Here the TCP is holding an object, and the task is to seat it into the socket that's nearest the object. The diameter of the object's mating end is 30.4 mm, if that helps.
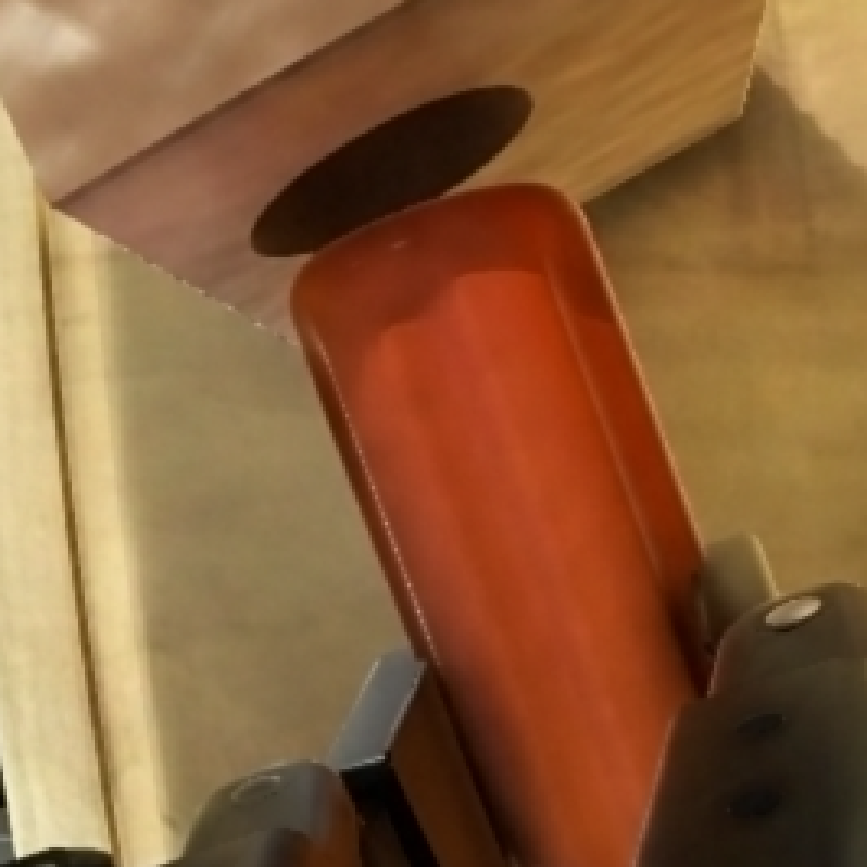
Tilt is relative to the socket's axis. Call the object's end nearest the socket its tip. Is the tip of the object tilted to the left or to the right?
The tip is tilted to the right.
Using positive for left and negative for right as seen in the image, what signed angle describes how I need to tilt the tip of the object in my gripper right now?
9°
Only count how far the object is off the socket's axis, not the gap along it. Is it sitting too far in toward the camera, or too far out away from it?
Too far in toward the camera
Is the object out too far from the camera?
No
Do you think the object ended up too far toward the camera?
Yes
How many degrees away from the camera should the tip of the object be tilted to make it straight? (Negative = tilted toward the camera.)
6°
